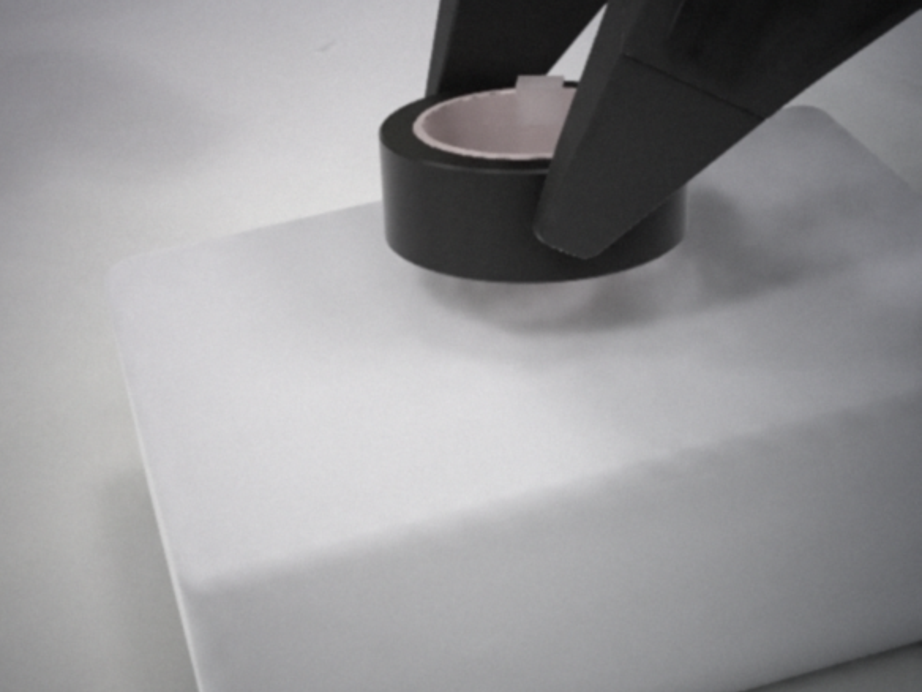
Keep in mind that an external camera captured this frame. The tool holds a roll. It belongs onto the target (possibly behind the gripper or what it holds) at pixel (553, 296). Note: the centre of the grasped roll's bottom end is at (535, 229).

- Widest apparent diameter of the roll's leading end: 303 px
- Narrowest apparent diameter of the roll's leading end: 105 px
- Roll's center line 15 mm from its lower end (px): (533, 148)
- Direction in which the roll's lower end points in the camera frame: [0.05, 0.91, 0.42]
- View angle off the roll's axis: 70 degrees
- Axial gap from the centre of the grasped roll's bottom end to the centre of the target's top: 10.2 mm
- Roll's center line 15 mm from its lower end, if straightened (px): (529, 154)
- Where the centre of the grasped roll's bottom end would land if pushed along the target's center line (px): (539, 278)

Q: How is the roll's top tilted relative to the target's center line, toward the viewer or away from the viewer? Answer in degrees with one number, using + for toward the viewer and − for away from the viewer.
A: -9

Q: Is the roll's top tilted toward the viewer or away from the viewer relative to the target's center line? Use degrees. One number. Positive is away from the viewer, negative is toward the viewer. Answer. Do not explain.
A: 9

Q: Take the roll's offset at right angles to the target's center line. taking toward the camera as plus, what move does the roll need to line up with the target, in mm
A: +6.6 mm

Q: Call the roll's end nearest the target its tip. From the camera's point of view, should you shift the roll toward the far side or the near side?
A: The near side

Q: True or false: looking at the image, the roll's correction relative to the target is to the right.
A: True

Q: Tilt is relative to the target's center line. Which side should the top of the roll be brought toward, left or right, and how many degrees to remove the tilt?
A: Left, 3°

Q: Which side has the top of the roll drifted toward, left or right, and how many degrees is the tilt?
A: Right, 3°
